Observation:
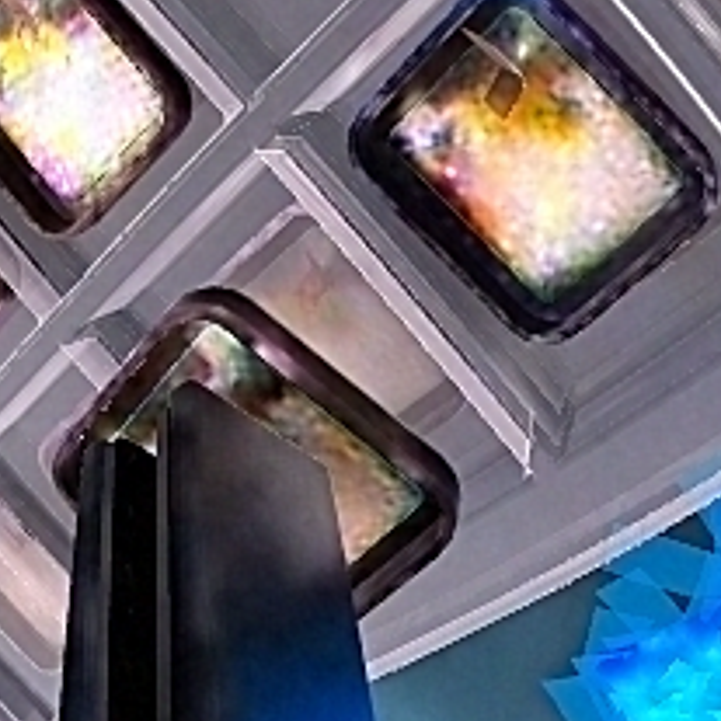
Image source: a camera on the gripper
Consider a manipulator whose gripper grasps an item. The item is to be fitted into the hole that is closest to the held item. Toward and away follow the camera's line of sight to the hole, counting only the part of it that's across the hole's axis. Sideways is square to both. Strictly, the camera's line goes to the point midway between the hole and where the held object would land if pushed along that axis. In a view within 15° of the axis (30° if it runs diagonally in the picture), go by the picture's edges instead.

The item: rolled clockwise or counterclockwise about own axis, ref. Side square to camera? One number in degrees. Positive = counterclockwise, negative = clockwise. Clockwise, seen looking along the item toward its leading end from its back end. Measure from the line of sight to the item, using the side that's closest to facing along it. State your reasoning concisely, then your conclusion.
Across its leading end, its midline runs from (129, 360) to (387, 566)
Square to the camera, that would run from (110, 394) to (412, 537)
So it's rolled about 16° clockwise
Answer: -16
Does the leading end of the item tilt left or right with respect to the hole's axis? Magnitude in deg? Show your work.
Leading end at (261, 466)
10 mm back along its center line: (241, 508)
If it were straight, that would be at (228, 504)
The difference has a component of 11.5 px right
At about 7.88 px/mm, that's 11.5 / 7.88 = 1.5 mm
Its back end leans asin(1.5 / 10) = 9° that way, so its leading end points left
Answer: Left, 9°
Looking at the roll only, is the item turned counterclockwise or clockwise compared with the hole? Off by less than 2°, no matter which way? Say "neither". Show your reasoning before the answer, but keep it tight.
Across its leading end, its midline runs from (129, 360) to (387, 566)
Matched to the hole, that would run from (140, 348) to (374, 575)
So it's rolled about 7° counterclockwise
Answer: Counterclockwise
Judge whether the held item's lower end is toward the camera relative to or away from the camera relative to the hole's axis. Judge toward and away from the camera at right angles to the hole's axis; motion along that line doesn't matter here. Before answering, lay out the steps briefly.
Leading end at (261, 466), hole at (288, 399)
Gap along the axis ≈ 27.4 mm
Pushed straight in, it lands at (332, 381)
Its miss has a component of 42.2 px toward the camera
Scale that way ≈ 5.19 px/mm
Offset = 42.2 / 5.19 = 8.1 mm
Answer: Toward
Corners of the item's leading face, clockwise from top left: (211, 259), (484, 484), (302, 635), (59, 447)
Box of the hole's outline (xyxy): [73, 146, 535, 605]
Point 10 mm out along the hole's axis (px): (263, 427)
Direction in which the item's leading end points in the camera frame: [0.24, -0.42, 0.87]
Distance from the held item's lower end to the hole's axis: 8.8 mm
